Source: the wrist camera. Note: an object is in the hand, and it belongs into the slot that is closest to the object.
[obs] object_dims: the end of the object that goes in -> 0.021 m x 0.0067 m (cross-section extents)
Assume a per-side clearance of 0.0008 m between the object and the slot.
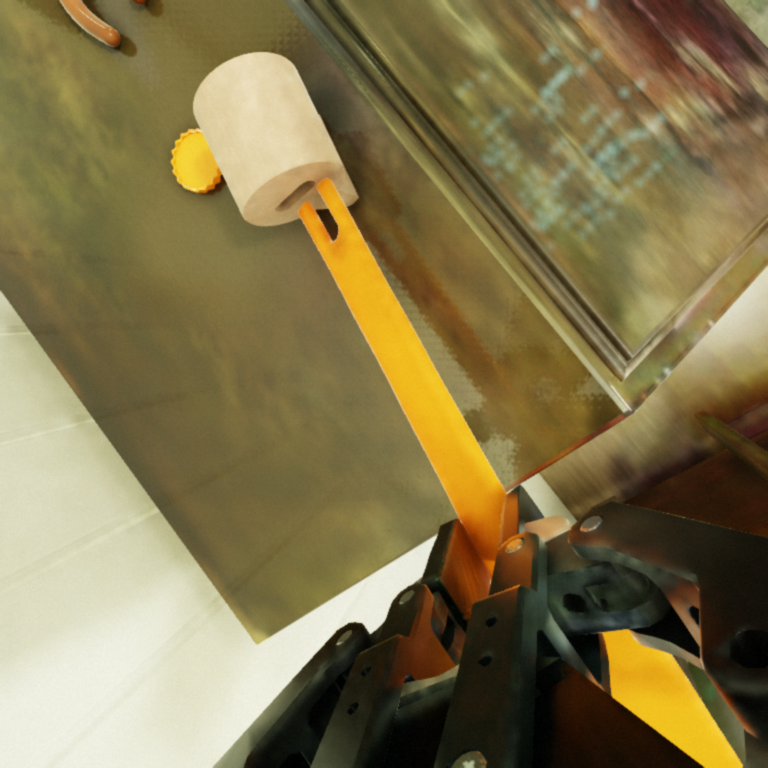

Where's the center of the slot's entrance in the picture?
(295, 196)
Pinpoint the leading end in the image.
(313, 194)
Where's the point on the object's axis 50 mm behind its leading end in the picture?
(366, 289)
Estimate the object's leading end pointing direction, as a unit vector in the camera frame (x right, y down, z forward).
[-0.45, -0.85, 0.25]
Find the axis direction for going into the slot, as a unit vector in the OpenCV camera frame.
[-0.43, -0.90, -0.01]
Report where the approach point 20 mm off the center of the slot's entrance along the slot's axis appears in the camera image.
(315, 239)
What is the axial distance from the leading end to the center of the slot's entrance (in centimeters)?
0.4 cm
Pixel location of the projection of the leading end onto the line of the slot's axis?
(298, 204)
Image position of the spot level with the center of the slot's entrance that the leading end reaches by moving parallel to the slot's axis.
(309, 187)
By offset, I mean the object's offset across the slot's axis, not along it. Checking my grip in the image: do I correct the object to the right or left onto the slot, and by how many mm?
Left, 7 mm
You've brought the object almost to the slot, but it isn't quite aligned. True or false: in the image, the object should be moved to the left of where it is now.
True
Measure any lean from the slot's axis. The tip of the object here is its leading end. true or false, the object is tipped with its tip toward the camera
false
